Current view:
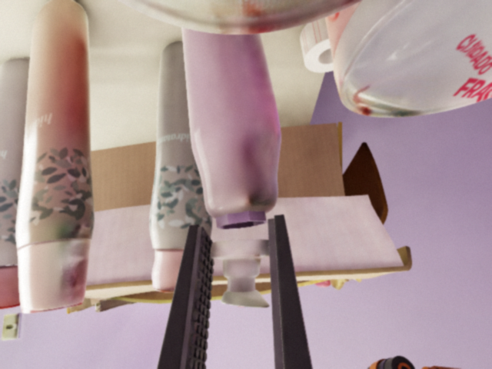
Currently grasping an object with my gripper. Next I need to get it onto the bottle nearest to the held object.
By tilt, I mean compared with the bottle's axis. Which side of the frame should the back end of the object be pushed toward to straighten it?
Right
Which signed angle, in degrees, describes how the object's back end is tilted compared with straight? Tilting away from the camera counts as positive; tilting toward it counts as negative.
-2°
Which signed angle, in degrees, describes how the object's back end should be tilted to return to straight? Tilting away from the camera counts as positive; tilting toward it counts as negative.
+2°
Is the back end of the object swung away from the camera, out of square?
No
